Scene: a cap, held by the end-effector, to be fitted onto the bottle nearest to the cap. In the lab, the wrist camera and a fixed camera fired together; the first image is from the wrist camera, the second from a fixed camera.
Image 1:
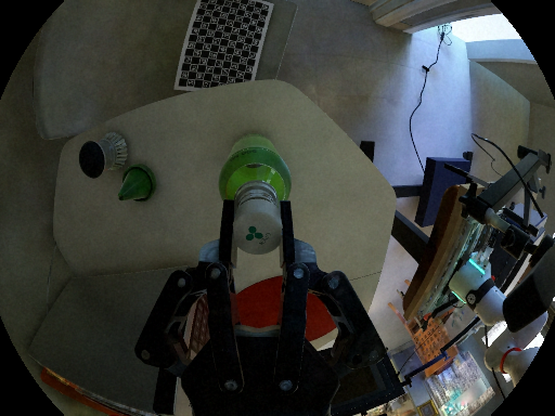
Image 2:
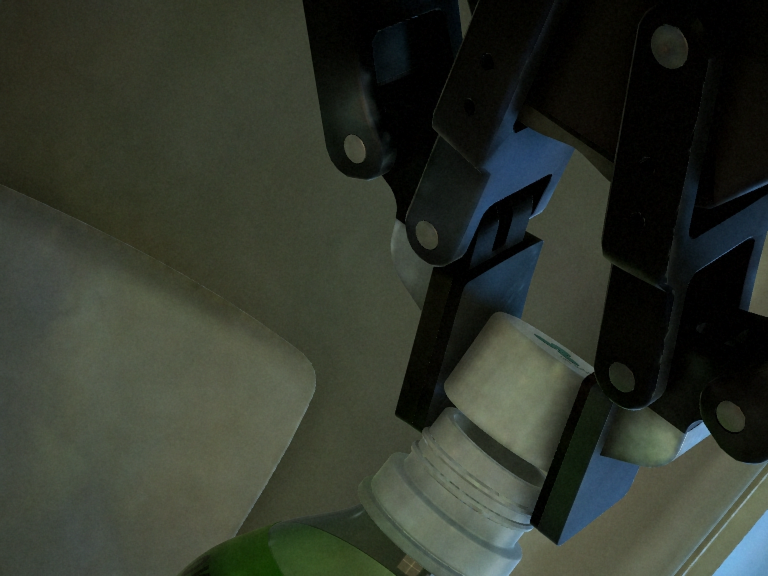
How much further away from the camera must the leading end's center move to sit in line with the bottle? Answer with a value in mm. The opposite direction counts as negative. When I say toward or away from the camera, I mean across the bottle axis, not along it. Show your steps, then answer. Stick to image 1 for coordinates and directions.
Image 1: leading end at (258, 220), bottle at (256, 214)
Image 2: leading end at (510, 435), bottle at (500, 449)
Let g be the gap along the axis, d the offset away from image 1's camera, and s the offset to the right in image 1
s ≈ 0.4 mm
In image 1 it looks 3.7 mm out along the axis: 0.46 g + 0.89 d = 3.7
In image 2 it looks 3.1 mm out along the axis: 0.98 g - 0.18 d - 0.06 s = 3.1
Solving: g = 3.6 mm, d = 2.3 mm
Final answer: -2.3
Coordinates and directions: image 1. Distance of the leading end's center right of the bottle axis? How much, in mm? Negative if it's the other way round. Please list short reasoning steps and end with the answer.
Leading end at (258, 220), bottle at (256, 214)
Gap along the axis ≈ 3.6 mm
Pushed straight on, it lands at (257, 217)
Its miss has a component of 0.6 px right
Scale that way ≈ 1.55 px/mm
Offset = 0.6 / 1.55 = 0.4 mm
Final answer: +0.4
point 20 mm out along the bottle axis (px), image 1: (258, 231)
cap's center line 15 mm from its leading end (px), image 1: (257, 232)
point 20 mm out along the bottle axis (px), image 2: (568, 363)
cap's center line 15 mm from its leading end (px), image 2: (558, 366)
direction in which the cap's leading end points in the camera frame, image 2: [-0.56, 0.82, 0.13]
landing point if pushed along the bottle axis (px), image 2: (497, 450)
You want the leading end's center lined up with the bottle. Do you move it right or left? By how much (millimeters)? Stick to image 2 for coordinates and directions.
right, 0.3 mm
